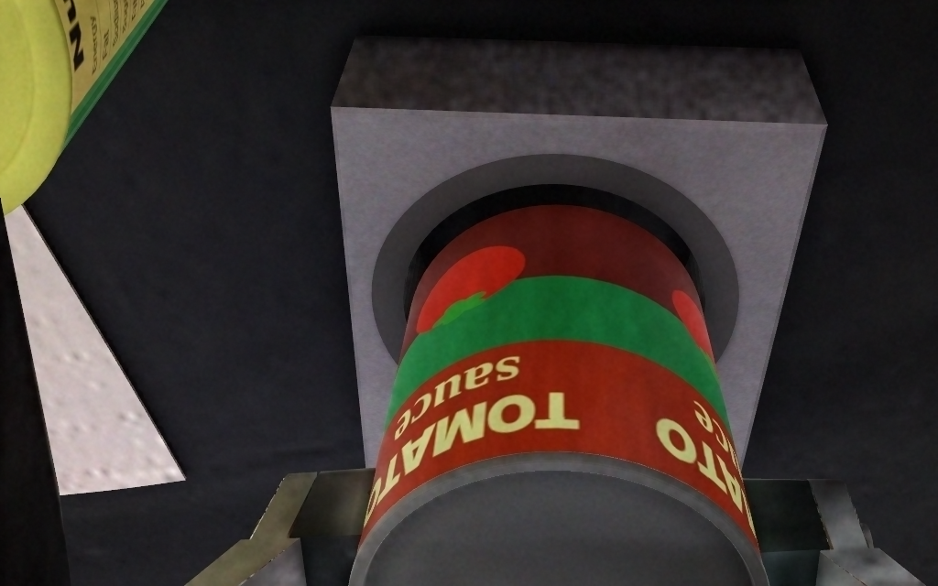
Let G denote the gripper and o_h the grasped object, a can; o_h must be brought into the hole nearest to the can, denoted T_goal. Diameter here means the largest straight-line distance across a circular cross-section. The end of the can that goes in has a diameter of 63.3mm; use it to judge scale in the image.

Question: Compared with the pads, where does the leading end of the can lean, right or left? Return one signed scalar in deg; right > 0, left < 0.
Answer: 0
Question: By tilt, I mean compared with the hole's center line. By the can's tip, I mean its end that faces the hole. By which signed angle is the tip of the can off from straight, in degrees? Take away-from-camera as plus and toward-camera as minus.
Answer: +9°
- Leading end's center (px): (554, 335)
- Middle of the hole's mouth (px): (552, 309)
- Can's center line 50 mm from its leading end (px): (555, 491)
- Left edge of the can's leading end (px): (409, 333)
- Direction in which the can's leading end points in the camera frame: [0.07, -0.51, 0.86]
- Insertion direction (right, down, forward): [0.07, -0.63, 0.77]
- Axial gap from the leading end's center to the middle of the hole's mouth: 8.4 mm
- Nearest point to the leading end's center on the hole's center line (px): (551, 335)
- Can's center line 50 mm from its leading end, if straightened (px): (551, 520)
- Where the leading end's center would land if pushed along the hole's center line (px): (554, 310)
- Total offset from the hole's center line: 0.6 mm
